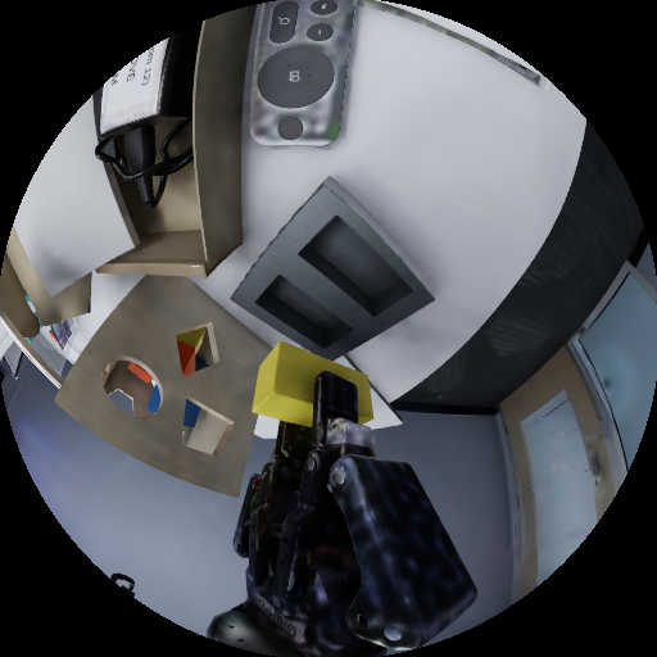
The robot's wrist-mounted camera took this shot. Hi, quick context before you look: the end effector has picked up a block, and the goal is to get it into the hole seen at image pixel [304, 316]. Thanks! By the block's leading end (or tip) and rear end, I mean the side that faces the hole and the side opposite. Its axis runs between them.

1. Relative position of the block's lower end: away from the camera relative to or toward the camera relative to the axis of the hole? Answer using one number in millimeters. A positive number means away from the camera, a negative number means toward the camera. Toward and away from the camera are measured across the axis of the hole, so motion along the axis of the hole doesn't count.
+11.0

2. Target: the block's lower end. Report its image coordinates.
(315, 371)

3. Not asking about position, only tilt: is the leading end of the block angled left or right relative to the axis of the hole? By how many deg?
7 degrees left

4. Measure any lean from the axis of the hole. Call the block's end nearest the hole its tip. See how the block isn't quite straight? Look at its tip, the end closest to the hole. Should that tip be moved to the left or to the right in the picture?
Right

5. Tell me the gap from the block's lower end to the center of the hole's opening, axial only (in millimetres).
31.2

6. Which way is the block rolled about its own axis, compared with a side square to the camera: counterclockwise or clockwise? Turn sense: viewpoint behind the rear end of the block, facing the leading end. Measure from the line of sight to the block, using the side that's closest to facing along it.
Clockwise

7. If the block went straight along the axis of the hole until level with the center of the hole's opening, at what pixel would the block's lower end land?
(321, 332)

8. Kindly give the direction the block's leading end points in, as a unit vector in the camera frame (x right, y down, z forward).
[-0.02, -0.72, 0.69]

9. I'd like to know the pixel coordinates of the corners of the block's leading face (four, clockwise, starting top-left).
(280, 339), (368, 374), (340, 393), (259, 365)

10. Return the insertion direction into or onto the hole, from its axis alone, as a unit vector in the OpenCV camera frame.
[0.10, -0.71, 0.70]

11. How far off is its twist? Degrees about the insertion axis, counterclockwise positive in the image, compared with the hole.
+7

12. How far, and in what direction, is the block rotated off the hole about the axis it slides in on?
7 degrees counterclockwise
